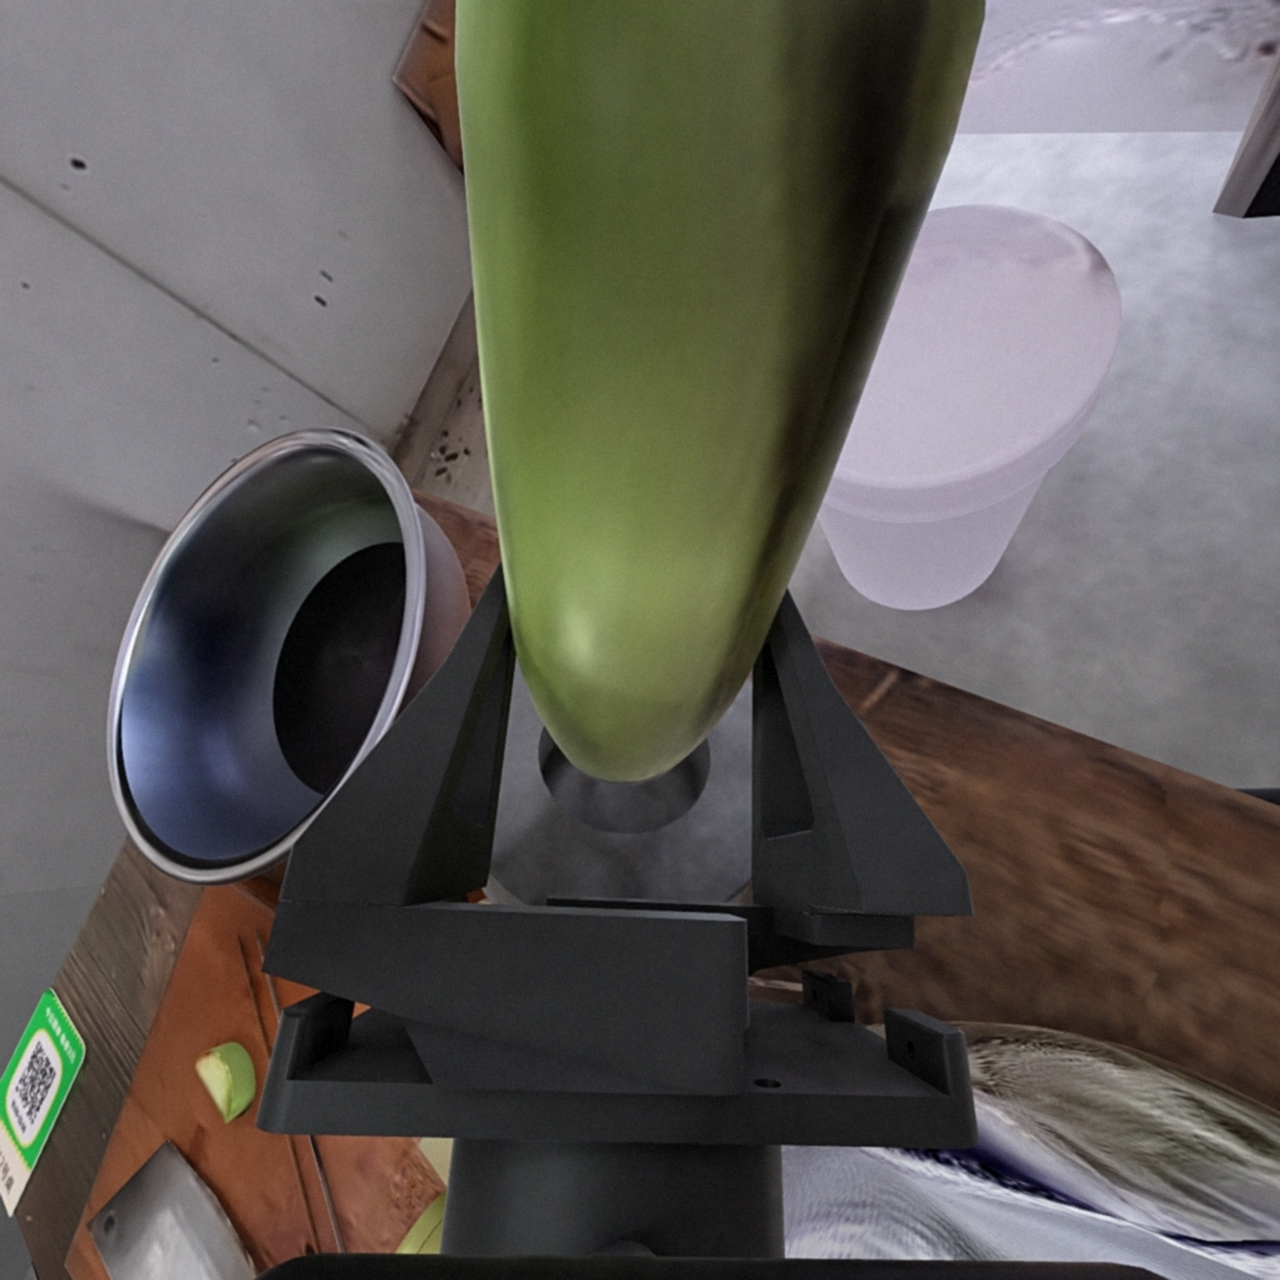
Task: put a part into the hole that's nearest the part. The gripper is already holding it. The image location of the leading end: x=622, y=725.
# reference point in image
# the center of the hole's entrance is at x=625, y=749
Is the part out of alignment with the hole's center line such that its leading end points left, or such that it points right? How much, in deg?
1 degree right

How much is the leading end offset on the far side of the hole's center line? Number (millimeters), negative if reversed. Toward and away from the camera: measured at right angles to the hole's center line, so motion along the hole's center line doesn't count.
3.3

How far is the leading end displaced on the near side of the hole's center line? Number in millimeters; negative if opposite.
-3.3

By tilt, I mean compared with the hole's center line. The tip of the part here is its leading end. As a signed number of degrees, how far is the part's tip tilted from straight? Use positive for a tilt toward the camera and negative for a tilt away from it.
-2°

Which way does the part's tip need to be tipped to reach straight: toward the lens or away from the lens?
Toward the lens, by 2°.

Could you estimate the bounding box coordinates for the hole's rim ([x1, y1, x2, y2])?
[538, 679, 710, 832]

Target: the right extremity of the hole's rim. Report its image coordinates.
x=710, y=763

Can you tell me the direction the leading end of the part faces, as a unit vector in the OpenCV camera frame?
[-0.09, 0.62, 0.78]

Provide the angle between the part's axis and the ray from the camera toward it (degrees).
31

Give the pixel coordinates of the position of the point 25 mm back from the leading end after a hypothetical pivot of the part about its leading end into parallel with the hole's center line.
x=629, y=680

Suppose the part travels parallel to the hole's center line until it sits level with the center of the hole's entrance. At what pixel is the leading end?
x=620, y=739
